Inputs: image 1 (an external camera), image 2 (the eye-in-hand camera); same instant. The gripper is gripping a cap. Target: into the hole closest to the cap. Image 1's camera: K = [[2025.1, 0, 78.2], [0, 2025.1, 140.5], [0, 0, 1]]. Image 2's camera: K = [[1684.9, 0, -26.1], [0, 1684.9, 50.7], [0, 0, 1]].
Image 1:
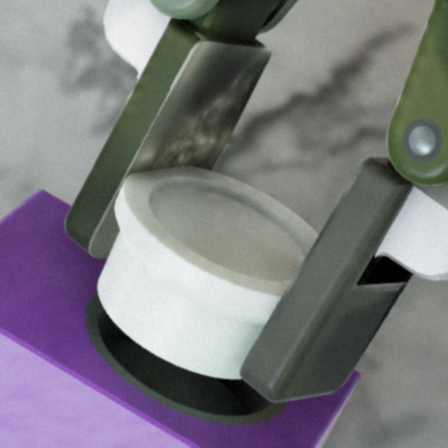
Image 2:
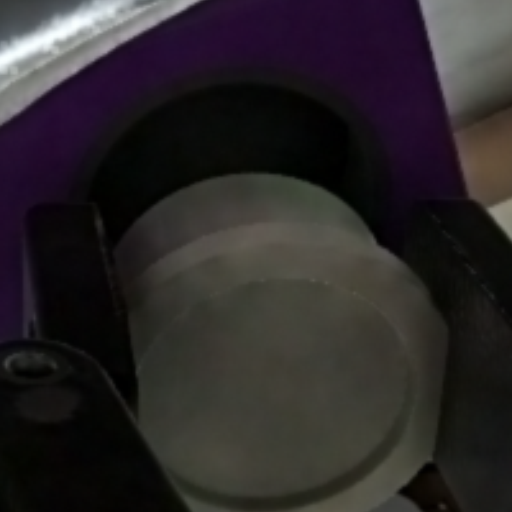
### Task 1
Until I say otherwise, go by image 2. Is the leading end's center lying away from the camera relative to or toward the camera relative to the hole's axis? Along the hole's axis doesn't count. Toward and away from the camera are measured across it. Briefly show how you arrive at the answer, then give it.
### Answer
Image 2: leading end at [241, 295], hole at [229, 209]
Image 1: leading end at [186, 319], hole at [188, 351]
Let g be the gap along the axis, d the offset away from image 2's camera, and s the offset to the right in image 2
s ≈ -1.7 mm
In image 2 it looks 8.5 mm out along the axis: 0.57 g + 0.82 d + 0.01 s = 8.5
In image 1 it looks 4.0 mm out along the axis: 0.86 g - 0.5 d - 0.07 s = 4.0
Solving: g = 7.5 mm, d = 5.2 mm
=> away
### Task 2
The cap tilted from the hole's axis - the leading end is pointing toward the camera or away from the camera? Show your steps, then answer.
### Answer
If it were straight, the cap would be seen about 38° from end-on
It's seen about 36° from end-on
Its tail end leans 38 - 36 = 2° toward the camera, so its leading end points away from the camera
=> away
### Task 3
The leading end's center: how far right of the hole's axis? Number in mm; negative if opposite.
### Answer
-1.7
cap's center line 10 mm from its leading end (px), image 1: [212, 265]
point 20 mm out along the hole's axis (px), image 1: [240, 246]
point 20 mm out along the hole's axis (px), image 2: [270, 327]
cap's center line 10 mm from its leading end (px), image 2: [259, 355]
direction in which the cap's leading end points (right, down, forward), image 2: [-0.03, -0.44, 0.90]
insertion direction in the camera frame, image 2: [-0.05, -0.46, 0.88]
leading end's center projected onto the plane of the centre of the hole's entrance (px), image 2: [227, 253]
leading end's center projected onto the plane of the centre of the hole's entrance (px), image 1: [167, 358]
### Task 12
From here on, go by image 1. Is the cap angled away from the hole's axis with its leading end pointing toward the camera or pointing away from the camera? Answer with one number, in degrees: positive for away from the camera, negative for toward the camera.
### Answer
-2
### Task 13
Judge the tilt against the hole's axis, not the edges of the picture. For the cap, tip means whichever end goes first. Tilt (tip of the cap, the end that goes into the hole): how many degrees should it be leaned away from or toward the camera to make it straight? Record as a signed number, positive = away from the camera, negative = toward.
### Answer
2°
